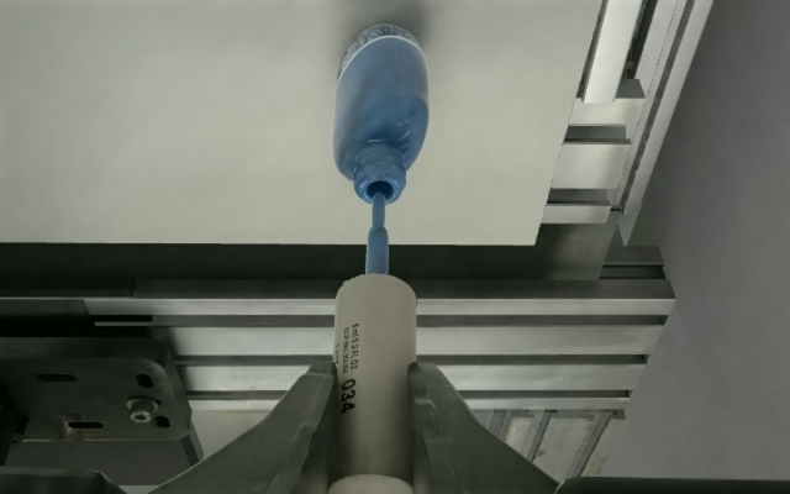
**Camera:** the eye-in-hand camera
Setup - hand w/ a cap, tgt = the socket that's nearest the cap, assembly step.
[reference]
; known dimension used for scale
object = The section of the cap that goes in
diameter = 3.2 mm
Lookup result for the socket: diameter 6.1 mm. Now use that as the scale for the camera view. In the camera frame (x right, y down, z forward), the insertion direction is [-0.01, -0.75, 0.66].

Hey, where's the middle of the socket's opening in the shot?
[380, 190]
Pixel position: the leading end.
[379, 193]
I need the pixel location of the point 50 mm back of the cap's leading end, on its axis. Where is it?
[374, 362]
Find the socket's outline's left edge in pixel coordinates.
[366, 190]
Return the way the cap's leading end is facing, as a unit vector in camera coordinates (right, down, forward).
[0.00, -0.70, 0.71]
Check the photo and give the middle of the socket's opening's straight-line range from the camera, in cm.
18.5 cm
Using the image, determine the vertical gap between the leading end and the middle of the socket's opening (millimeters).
1.0 mm
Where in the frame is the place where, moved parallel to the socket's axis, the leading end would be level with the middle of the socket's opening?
[379, 190]
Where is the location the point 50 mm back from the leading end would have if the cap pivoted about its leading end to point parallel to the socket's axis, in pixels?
[378, 372]
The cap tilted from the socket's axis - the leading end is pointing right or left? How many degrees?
right, 1°
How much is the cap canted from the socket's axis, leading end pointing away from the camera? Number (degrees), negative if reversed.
4
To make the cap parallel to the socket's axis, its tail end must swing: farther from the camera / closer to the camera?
farther
